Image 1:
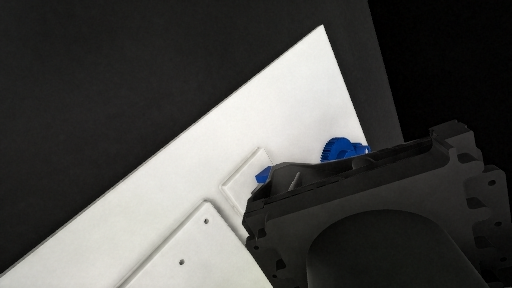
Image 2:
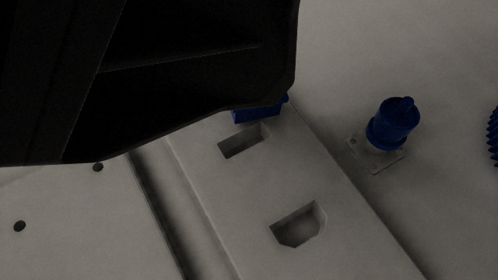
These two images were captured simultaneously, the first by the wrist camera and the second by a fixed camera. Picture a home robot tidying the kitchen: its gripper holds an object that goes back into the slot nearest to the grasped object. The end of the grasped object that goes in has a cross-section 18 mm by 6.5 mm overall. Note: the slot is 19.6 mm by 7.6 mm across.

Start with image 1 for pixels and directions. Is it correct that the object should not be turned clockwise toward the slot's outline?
Yes

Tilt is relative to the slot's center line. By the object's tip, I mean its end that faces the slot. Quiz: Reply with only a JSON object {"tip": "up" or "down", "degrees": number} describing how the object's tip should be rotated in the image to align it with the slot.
{"tip": "up", "degrees": 4}

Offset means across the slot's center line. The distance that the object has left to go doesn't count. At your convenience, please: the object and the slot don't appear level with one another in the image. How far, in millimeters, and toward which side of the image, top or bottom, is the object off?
Toward the top, 12.0 mm

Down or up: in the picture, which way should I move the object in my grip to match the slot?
down

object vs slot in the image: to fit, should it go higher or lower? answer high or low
low
